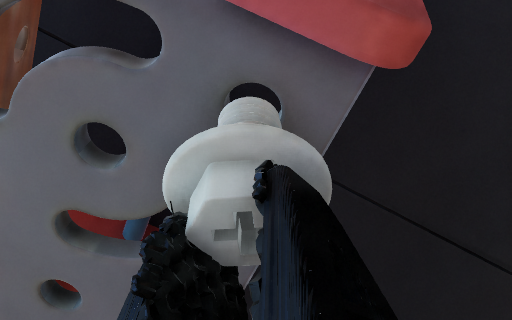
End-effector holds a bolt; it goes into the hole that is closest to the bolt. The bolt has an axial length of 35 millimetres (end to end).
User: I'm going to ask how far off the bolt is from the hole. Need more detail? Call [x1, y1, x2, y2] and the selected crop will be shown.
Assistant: [110, 0, 380, 270]
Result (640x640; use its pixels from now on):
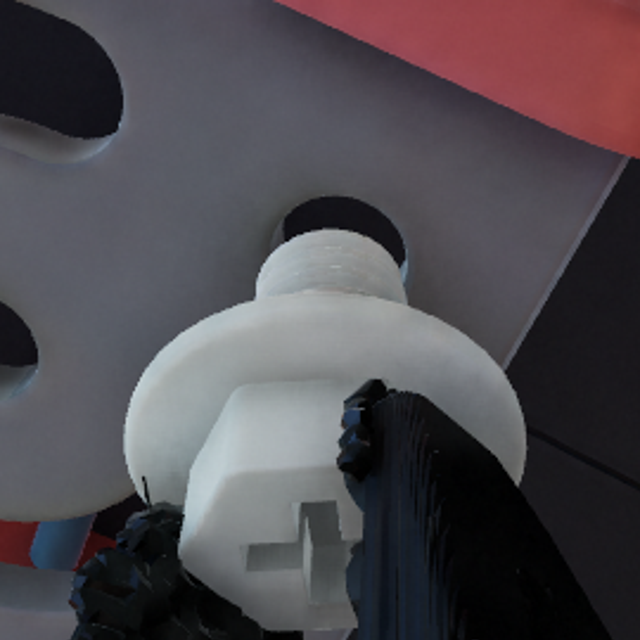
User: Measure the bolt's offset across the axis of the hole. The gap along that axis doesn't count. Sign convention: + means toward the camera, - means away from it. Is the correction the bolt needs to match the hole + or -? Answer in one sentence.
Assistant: The correction is -.
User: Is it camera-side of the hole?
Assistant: Yes.
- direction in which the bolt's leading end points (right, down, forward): [0.01, -0.68, 0.73]
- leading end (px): (332, 276)
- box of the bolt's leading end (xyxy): [265, 221, 399, 327]
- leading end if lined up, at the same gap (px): (323, 304)
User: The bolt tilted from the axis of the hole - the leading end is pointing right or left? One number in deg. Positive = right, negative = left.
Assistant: -10
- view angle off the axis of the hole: 26°
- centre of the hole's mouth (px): (337, 263)
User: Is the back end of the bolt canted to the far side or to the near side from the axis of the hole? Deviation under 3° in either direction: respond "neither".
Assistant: far side
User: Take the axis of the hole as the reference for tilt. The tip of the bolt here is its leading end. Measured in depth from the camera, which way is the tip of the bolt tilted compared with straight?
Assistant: Toward the camera
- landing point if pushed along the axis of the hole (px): (346, 236)
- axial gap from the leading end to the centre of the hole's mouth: 10.4 mm
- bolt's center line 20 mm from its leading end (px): (327, 414)
